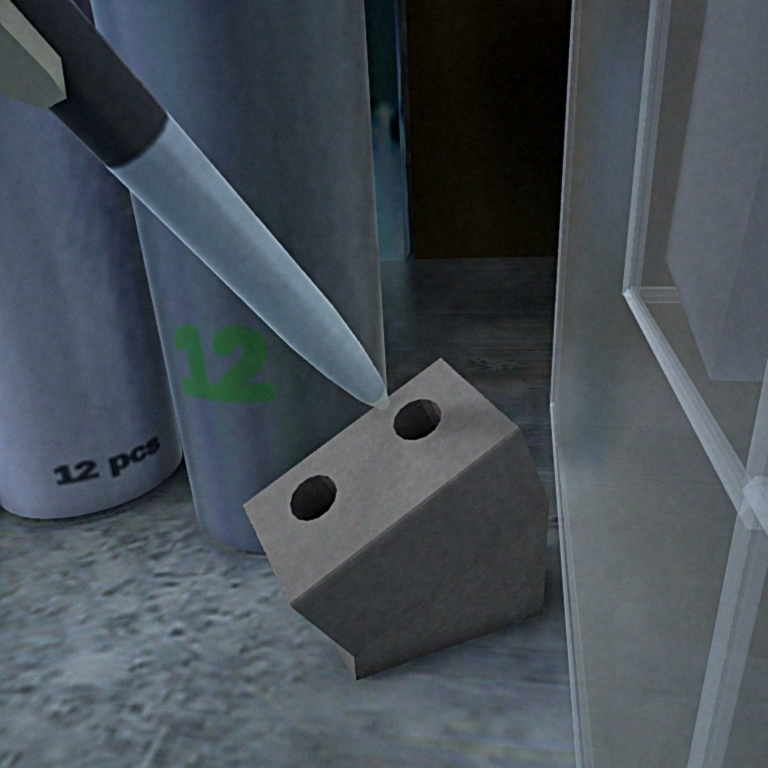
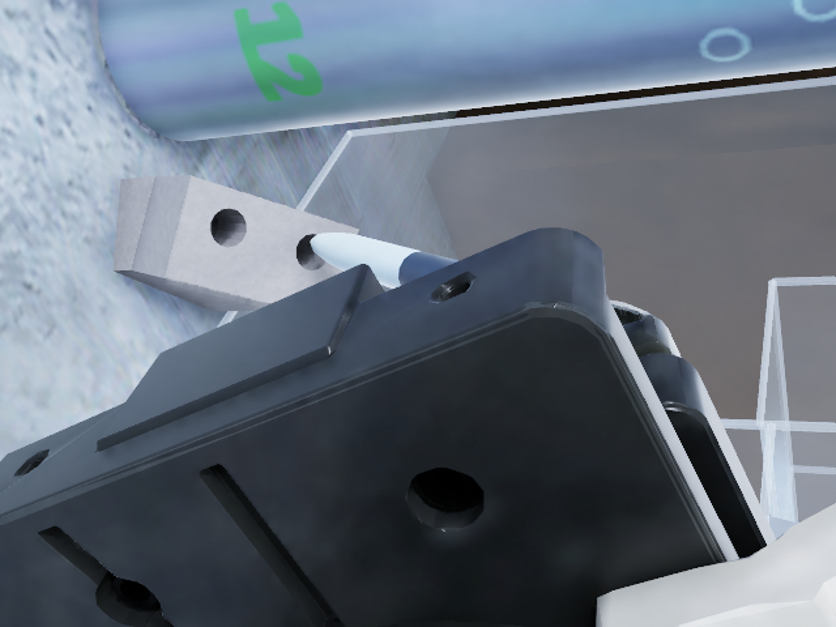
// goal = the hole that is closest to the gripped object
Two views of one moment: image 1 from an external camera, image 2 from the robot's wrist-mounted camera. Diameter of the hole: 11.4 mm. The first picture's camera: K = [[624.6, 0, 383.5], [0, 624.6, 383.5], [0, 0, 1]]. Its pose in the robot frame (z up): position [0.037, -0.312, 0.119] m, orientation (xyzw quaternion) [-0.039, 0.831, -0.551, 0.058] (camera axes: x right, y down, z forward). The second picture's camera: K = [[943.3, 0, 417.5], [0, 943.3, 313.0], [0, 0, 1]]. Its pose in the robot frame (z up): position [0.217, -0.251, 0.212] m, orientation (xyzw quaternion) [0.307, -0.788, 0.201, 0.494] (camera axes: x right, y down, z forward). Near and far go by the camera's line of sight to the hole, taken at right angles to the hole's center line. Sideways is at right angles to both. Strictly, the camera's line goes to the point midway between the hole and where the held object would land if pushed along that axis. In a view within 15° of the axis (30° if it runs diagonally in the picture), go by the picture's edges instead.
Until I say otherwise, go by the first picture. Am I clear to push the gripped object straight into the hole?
Not yet. Tilt the gripped object's tail end 7° right and 6° farther from the camera, pivoting on its leading end. Shift the gripped object 4.5 mm right and 1.9 mm closer to the camera. Then push it straight in.
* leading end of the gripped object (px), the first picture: x=384, y=404
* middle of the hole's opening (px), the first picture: x=417, y=419
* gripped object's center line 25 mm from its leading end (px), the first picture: x=325, y=341
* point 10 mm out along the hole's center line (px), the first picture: x=401, y=391
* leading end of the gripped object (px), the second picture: x=314, y=242
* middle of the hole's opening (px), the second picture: x=312, y=252
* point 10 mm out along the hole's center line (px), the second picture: x=328, y=254
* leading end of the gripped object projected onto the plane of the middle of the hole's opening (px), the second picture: x=302, y=240
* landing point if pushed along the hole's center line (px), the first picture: x=396, y=424
